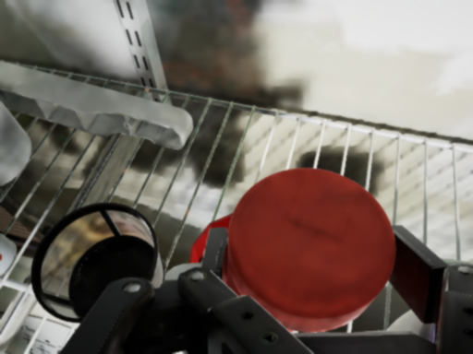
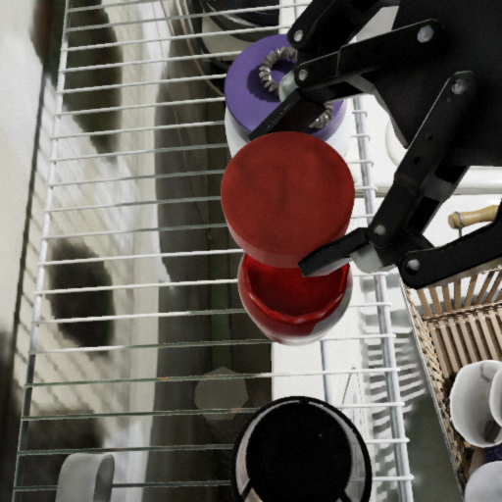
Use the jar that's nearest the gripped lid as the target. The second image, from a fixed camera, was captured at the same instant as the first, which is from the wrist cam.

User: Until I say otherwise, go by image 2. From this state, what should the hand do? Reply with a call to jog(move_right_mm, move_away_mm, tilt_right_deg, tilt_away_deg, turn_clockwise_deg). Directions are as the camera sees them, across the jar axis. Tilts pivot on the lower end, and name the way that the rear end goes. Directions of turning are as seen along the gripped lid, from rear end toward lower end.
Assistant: jog(4.7, -24.5, 0, 0, 0)
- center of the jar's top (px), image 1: (246,263)
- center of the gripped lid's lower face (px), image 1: (303,255)
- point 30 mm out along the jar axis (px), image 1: (245,236)
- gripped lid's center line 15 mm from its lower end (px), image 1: (307,240)
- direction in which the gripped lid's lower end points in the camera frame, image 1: [0.03, 0.55, 0.83]
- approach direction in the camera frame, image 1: [0.04, 0.55, 0.83]
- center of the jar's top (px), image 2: (295,265)
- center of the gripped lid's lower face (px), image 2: (287,208)
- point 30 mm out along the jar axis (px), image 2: (296,248)
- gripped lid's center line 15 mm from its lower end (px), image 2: (287,196)
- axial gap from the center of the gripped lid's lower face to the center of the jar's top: 20.2 mm
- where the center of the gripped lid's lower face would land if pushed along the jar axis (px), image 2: (287,222)
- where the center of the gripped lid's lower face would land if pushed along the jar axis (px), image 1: (298,271)
